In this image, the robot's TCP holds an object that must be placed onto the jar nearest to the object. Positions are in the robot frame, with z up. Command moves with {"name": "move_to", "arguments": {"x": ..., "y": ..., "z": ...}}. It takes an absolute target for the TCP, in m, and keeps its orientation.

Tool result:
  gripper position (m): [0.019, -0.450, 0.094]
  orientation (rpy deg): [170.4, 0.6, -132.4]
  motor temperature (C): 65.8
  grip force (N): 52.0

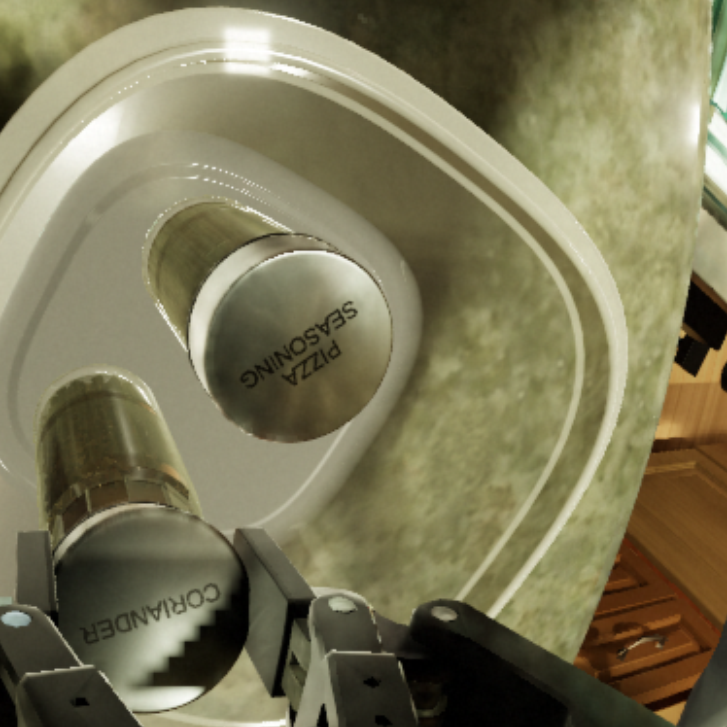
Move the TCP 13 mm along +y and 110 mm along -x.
{"name": "move_to", "arguments": {"x": -0.091, "y": -0.437, "z": 0.094}}

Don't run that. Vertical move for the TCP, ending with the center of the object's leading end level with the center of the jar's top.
{"name": "move_to", "arguments": {"x": 0.019, "y": -0.450, "z": 0.081}}
